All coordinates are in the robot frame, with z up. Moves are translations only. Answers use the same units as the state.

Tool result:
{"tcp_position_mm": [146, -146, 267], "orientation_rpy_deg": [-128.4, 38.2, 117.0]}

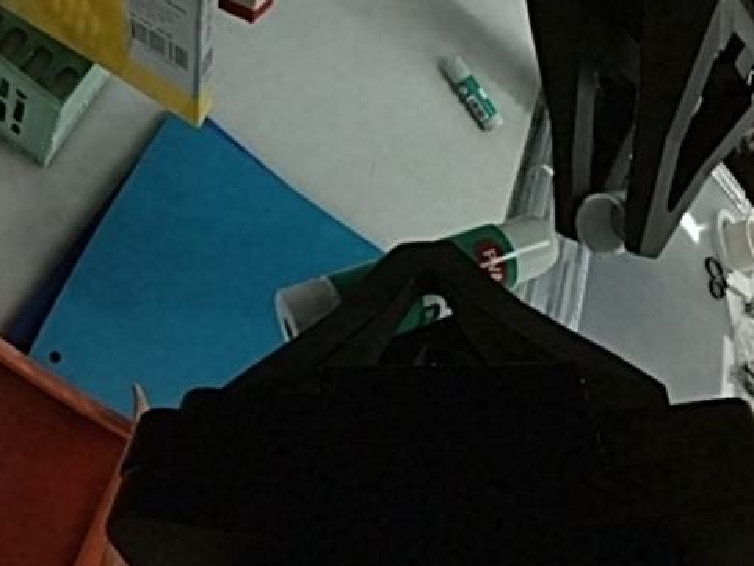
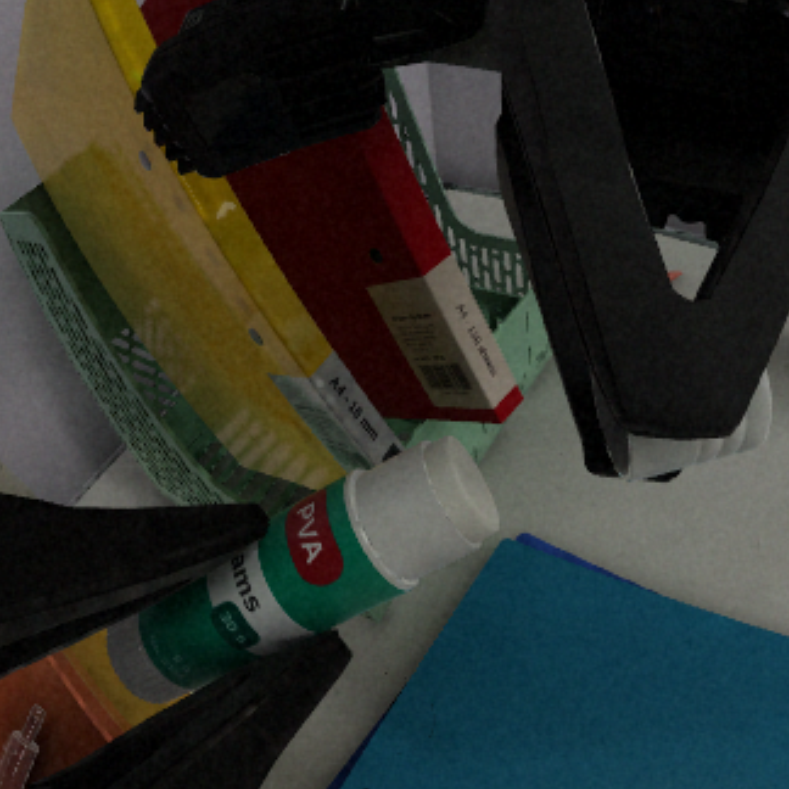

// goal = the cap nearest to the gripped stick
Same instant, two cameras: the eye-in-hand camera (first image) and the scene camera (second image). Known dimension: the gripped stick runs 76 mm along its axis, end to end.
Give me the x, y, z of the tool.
[146, -146, 267]
